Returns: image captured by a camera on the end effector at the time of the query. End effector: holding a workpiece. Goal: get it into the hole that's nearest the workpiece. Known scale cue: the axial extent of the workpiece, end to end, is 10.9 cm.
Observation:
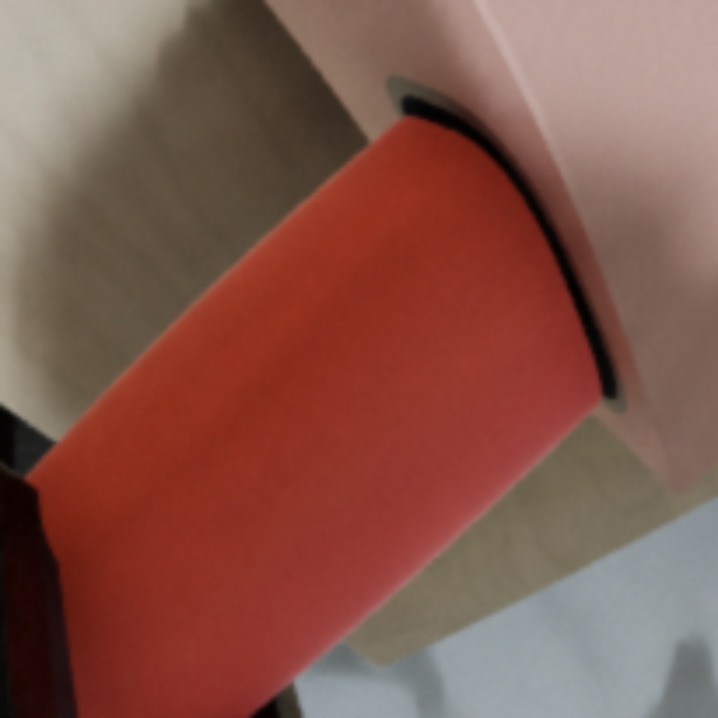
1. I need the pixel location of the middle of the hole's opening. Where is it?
x=521, y=259
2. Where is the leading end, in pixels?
x=512, y=272
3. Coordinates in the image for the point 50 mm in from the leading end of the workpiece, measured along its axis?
x=162, y=596
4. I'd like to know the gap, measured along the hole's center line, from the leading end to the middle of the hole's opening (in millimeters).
2.3 mm
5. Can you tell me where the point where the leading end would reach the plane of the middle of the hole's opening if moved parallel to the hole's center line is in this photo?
x=528, y=259
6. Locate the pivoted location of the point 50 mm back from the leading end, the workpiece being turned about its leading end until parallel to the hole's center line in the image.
x=160, y=577
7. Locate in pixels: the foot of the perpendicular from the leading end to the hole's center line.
x=506, y=272
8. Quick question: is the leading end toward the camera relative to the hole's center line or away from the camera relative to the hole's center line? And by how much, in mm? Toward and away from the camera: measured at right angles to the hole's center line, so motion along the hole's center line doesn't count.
Toward, 2.2 mm
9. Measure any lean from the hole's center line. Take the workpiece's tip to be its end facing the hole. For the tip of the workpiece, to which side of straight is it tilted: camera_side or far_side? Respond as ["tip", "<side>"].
["tip", "far_side"]
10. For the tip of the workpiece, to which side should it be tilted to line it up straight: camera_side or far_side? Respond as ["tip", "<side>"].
["tip", "camera_side"]
